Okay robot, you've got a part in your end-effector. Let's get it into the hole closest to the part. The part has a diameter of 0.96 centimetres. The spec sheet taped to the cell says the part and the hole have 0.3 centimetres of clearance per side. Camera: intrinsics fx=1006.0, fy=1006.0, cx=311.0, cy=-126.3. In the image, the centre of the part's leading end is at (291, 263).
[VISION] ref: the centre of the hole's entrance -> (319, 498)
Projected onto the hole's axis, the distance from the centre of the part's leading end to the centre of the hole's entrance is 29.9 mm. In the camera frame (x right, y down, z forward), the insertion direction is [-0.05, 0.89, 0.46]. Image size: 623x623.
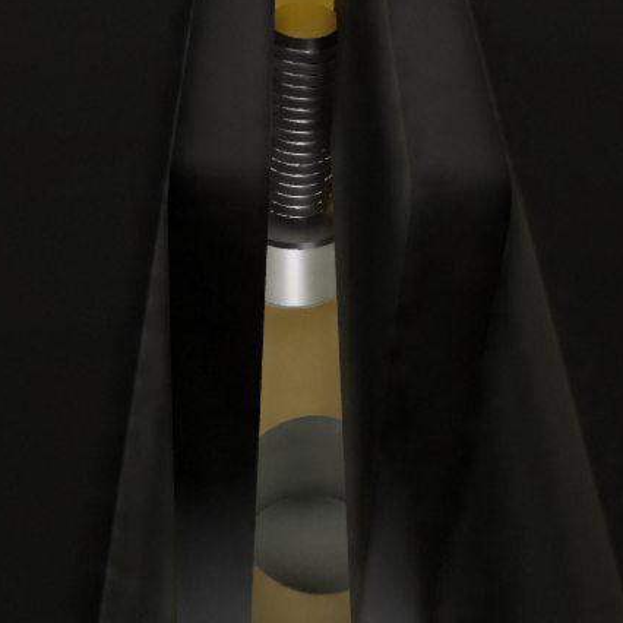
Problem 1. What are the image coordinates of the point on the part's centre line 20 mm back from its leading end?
(303, 30)
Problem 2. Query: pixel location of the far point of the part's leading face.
(296, 218)
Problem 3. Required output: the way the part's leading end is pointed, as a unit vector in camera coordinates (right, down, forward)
[-0.05, 0.92, 0.38]
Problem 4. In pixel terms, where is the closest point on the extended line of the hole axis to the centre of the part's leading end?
(340, 257)
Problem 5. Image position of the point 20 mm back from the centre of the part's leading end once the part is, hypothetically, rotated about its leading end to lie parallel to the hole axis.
(303, 45)
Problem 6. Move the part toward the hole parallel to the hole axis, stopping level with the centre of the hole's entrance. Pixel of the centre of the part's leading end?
(277, 504)
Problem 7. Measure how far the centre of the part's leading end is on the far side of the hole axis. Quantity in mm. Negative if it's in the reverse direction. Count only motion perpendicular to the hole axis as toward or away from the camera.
-0.9
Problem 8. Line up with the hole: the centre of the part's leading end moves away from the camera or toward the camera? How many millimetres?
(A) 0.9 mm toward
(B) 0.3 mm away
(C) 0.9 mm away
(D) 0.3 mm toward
C
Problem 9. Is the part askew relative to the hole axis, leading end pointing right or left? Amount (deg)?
right, 0.3°
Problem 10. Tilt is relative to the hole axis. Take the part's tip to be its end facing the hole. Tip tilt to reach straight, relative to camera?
4.9° away from the camera.
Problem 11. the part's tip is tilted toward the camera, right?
yes
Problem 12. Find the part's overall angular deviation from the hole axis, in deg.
5.0°
